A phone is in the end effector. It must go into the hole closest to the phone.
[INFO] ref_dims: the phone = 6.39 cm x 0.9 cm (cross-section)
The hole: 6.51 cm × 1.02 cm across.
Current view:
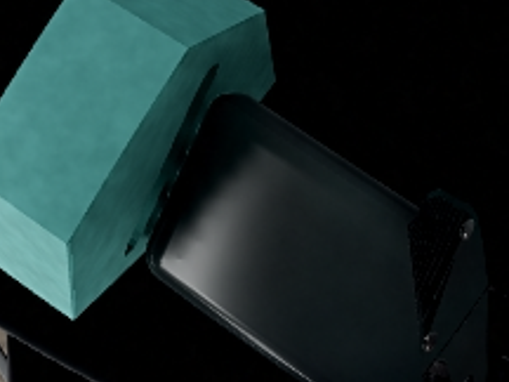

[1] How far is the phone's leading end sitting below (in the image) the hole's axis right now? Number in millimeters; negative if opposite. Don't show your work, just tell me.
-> 1.0

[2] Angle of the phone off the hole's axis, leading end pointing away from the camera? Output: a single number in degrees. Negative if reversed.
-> 7

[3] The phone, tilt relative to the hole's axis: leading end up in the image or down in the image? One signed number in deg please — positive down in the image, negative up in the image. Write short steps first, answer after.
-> Leading end at (178, 176)
50 mm back along its center line: (326, 281)
If it were straight, that would be at (332, 272)
The difference has a component of 10.5 px down in the image
At about 3.71 px/mm, that's 10.5 / 3.71 = 2.8 mm
Its tail end leans asin(2.8 / 50) = 3° that way, so its leading end points up in the image
Final answer: -3
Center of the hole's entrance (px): (167, 166)
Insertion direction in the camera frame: [-0.86, -0.51, 0.06]
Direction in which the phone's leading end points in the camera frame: [-0.82, -0.53, 0.19]
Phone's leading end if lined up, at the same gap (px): (175, 170)
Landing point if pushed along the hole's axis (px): (170, 172)
